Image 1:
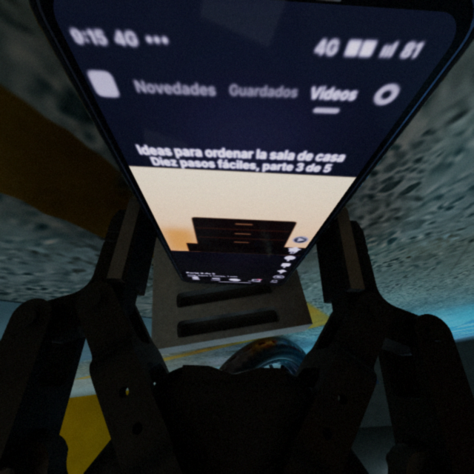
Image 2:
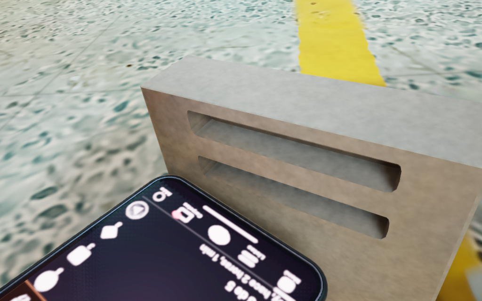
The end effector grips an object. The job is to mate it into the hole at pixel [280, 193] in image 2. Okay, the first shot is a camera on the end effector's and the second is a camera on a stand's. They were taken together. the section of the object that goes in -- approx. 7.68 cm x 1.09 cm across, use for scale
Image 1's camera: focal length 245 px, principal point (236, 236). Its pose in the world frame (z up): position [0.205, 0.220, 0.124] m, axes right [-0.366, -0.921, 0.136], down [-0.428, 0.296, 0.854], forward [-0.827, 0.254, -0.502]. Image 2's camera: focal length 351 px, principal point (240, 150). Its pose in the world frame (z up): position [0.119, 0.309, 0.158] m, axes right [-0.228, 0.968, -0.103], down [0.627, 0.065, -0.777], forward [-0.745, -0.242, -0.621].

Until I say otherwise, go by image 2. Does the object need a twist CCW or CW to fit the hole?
It needs a 10° twist CCW.
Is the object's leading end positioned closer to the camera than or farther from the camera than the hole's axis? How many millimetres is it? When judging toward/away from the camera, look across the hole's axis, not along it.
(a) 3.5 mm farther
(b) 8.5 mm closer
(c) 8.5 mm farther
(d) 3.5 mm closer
c
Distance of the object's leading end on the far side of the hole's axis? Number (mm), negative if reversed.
8.5
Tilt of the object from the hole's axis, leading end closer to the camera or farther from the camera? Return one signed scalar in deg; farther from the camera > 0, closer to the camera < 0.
1
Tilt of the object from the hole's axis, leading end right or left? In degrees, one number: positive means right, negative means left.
6
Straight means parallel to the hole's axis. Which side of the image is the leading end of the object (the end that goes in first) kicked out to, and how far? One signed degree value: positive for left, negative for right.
-6°
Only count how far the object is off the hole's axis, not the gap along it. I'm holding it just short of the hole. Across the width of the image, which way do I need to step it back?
To the right.
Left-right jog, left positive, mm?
-5.0 mm
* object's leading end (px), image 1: (232, 278)
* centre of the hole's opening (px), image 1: (224, 292)
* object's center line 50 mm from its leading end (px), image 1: (235, 252)
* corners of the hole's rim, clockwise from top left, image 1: (176, 293), (270, 278), (274, 292), (176, 307)
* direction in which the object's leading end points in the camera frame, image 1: [-0.04, 0.45, 0.89]
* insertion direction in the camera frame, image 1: [0.05, 0.50, 0.86]
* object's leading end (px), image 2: (243, 222)
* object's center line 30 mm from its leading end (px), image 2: (186, 280)
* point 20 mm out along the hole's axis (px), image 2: (254, 231)
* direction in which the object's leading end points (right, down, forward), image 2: [0.60, -0.49, 0.63]
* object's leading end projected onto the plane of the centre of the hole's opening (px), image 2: (262, 196)
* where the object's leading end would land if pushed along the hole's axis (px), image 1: (234, 284)
